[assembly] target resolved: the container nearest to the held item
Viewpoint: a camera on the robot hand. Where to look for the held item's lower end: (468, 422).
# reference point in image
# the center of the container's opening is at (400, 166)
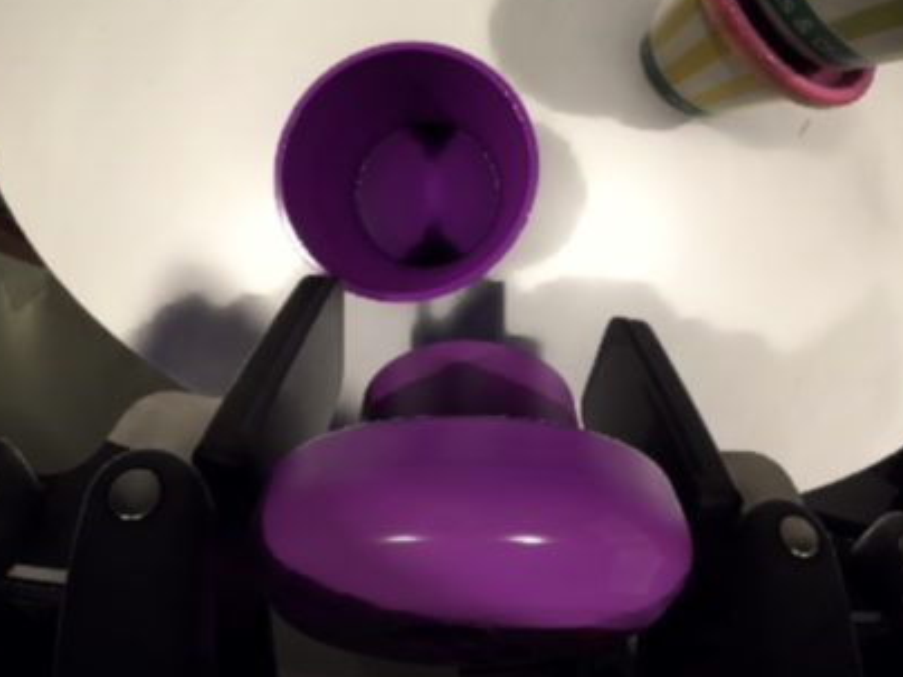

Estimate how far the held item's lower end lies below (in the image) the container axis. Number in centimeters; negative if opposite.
3.6
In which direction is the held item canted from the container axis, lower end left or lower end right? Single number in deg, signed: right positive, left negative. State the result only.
2
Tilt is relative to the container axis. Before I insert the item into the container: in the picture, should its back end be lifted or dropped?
Lifted
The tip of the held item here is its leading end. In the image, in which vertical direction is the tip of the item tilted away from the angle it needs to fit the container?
Up
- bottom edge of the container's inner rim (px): (402, 293)
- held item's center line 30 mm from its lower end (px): (470, 647)
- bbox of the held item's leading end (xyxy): [362, 341, 574, 477]
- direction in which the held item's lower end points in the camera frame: [-0.05, -0.61, 0.79]
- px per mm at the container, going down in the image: 6.3
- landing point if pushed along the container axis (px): (467, 388)
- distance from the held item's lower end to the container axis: 3.7 cm
